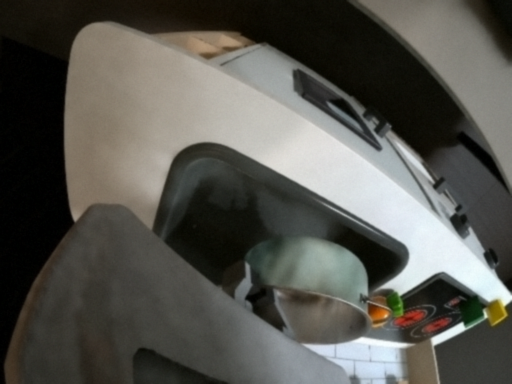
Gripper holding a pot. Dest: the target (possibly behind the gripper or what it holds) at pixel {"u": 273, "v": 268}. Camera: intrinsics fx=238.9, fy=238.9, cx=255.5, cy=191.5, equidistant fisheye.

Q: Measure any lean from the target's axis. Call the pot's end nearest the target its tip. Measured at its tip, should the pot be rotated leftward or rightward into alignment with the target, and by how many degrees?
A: Leftward, 9°
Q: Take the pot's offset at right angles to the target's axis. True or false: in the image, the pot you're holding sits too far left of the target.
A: False
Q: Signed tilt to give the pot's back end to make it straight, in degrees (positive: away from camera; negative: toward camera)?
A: -2°
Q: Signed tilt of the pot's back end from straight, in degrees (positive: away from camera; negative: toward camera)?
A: +2°
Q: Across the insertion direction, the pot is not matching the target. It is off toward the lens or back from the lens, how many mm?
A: Toward the lens, 11 mm.
